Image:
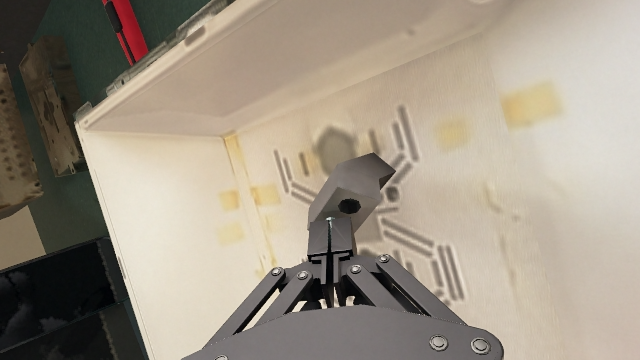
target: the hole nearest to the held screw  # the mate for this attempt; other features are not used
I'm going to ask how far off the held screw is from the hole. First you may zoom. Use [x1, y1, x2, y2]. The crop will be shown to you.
[280, 180, 380, 280]
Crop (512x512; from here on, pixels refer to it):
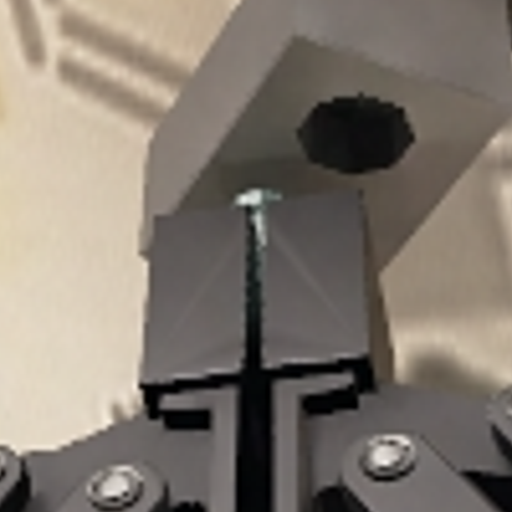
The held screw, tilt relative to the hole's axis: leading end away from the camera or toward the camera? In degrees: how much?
Unclear from this view: probably between 8 deg toward and 22 deg away. A closer look or another angle would help.
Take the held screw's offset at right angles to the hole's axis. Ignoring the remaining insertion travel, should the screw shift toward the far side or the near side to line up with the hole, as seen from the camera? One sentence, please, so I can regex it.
It should shift toward the near side.
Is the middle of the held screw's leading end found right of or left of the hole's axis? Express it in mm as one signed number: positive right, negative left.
-7.9
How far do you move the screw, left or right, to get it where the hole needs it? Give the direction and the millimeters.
7.9 mm right
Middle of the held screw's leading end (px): [257, 203]
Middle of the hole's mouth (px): [355, 135]
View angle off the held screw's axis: 54 deg
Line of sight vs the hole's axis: 47 deg
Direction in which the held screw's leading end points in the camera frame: [-0.10, -0.74, 0.67]
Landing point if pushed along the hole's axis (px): [258, 184]
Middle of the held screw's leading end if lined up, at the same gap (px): [356, 155]
